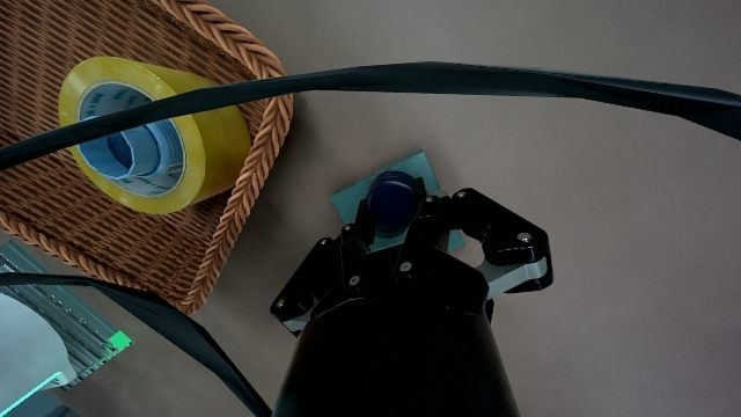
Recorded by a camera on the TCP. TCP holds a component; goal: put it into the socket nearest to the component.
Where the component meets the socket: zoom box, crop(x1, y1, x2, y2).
crop(320, 120, 470, 270)
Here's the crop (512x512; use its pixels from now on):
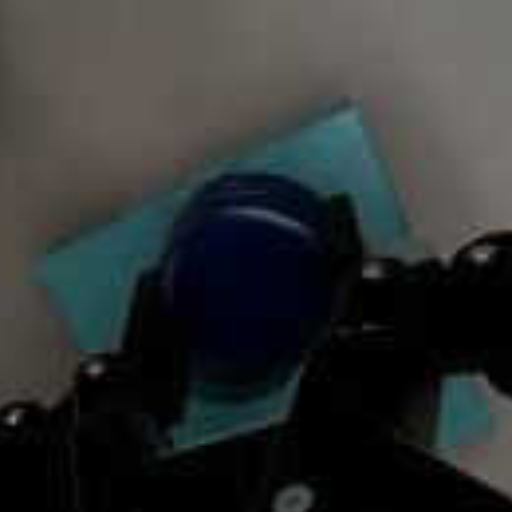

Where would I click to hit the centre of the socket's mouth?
(226, 326)

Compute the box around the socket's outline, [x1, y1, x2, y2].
[140, 243, 314, 404]

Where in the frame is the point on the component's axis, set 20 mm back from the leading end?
(253, 299)

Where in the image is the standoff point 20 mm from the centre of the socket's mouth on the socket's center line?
(223, 357)

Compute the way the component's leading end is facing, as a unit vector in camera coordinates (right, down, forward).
[0.08, -0.53, 0.85]

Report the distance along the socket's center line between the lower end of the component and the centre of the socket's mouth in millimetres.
Unclear from this far: roughly 6 to 29 mm. A closer look would help.

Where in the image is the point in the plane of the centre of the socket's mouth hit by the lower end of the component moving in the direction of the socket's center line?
(254, 244)

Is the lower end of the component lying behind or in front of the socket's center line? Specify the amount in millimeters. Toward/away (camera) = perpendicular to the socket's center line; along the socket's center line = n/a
in front, 23.6 mm

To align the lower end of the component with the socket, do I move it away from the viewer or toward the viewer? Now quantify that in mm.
away, 23.6 mm

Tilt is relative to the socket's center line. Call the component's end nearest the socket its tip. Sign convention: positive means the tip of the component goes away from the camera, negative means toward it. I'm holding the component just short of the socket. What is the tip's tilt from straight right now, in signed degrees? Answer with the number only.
-11

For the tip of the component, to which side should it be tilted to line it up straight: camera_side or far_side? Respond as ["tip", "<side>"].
["tip", "far_side"]
